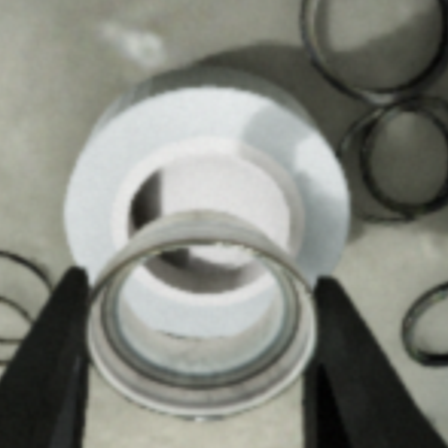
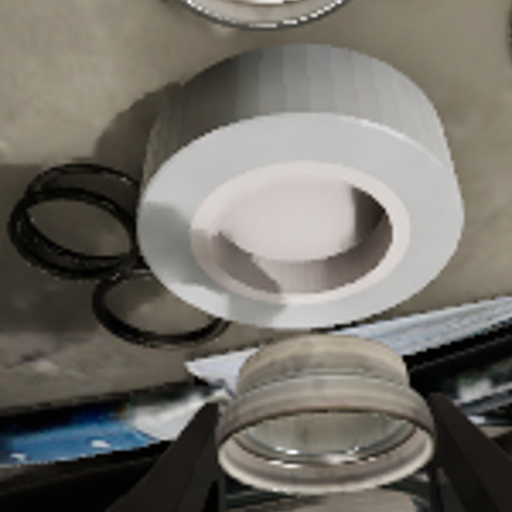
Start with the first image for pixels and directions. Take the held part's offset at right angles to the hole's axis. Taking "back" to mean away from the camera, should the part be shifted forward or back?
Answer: back

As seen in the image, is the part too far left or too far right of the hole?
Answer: Too far left

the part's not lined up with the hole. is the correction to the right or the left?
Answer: to the right

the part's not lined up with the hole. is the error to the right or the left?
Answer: to the left
